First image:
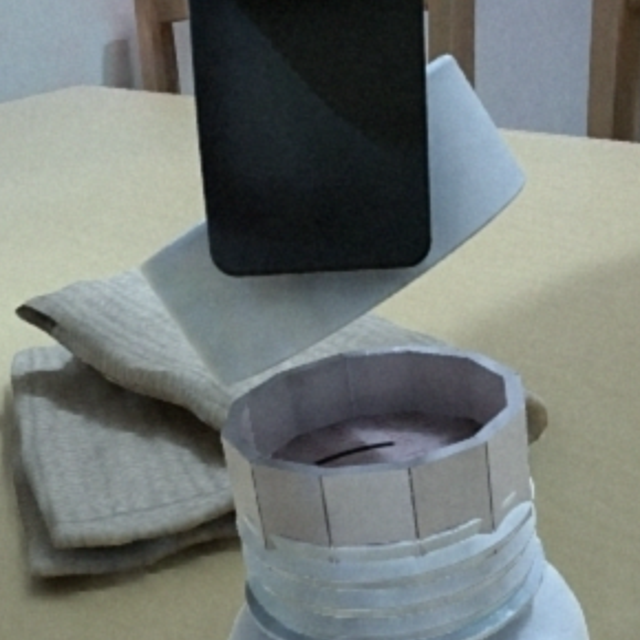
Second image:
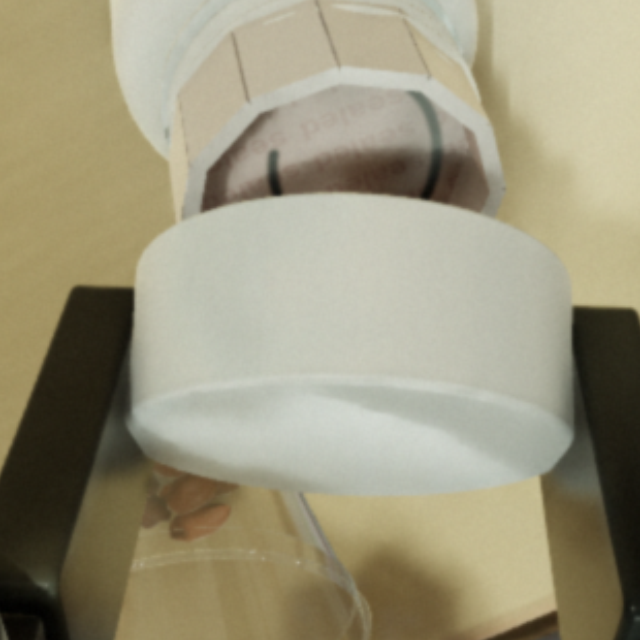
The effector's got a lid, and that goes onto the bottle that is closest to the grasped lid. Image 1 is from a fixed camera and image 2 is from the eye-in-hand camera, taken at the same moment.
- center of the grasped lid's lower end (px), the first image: [367, 280]
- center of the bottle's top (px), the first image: [371, 402]
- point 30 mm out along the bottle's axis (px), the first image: [338, 162]
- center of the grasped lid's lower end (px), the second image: [353, 293]
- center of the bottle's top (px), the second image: [345, 213]
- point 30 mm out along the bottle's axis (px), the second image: [405, 409]
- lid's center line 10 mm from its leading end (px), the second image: [349, 385]
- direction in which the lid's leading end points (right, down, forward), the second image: [0.04, -0.94, 0.35]
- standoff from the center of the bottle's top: 15 mm
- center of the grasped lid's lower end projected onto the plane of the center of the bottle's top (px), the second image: [327, 203]
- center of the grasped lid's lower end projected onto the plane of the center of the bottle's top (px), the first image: [382, 394]
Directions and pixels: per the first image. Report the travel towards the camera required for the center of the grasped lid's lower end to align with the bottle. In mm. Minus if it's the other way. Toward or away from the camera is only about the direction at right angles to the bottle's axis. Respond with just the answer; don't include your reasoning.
+2
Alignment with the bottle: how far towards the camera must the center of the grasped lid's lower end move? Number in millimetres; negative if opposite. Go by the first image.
+2
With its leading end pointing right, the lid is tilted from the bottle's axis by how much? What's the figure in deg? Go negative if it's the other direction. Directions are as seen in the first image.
+25
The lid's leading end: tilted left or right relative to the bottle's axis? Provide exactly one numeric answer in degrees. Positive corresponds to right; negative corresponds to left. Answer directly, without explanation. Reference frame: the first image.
+25
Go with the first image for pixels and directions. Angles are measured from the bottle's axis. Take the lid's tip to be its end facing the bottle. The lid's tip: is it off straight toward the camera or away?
Toward, by 10°.
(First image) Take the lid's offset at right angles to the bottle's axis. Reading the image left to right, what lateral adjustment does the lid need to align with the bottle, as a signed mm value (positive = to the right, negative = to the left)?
-2 mm
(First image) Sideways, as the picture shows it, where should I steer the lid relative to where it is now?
Further left
